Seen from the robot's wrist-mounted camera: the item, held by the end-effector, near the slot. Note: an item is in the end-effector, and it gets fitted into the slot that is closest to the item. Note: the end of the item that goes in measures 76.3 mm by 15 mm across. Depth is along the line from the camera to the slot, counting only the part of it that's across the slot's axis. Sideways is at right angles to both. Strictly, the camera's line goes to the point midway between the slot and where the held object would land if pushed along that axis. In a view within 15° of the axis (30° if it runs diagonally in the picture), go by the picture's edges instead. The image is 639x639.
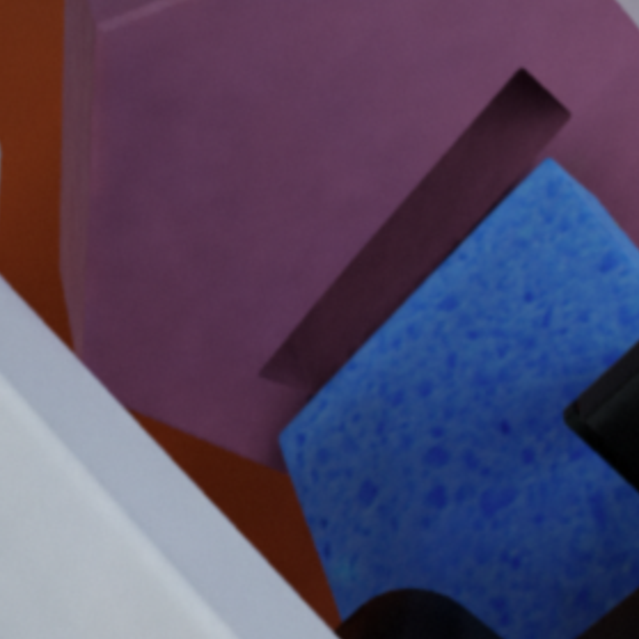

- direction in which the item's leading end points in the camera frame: [-0.36, -0.69, 0.63]
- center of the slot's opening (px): [408, 248]

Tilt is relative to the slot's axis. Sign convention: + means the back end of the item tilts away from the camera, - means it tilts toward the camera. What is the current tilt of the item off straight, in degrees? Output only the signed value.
+2
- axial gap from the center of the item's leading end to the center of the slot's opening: 9.5 mm

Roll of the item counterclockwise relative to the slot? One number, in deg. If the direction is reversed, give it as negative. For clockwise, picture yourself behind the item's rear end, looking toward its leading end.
1
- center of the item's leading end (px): [425, 318]

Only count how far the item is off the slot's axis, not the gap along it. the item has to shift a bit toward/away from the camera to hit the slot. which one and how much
toward, 8.7 mm

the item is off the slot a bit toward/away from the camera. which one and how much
away, 8.7 mm

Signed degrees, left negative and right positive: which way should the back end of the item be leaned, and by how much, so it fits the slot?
+3°

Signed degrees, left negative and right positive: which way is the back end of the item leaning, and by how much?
-3°
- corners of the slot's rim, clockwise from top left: [522, 63], [573, 115], [315, 401], [255, 371]
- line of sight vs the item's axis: 43°
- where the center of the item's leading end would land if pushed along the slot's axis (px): [408, 291]
